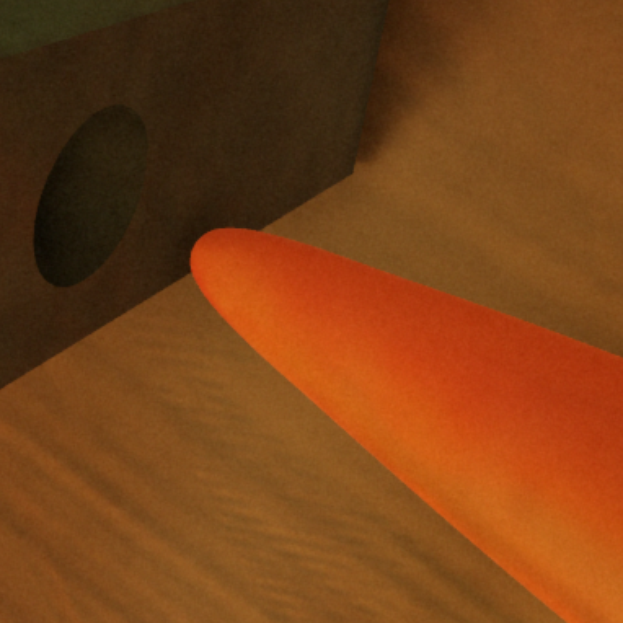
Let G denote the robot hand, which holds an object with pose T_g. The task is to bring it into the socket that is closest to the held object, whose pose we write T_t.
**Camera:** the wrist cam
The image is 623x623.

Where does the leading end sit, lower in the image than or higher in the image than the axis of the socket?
Lower

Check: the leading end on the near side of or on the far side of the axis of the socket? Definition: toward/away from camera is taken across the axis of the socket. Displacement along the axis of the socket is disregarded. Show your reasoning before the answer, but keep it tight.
Leading end at (196, 245), socket at (93, 196)
Gap along the axis ≈ 7.1 mm
Pushed straight in, it lands at (137, 222)
Its miss has a component of 50.6 px to the far side
Scale that way ≈ 4.69 px/mm
Offset = 50.6 / 4.69 = 10.8 mm
Answer: Far side

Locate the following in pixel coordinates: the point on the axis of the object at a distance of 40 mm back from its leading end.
(539, 448)

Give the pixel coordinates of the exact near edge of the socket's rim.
(47, 177)

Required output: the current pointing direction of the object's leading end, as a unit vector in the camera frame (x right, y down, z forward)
[-0.83, -0.45, 0.33]

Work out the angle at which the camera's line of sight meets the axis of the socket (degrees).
61°

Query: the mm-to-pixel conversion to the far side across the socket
5.0

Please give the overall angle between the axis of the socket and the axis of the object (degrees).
8°
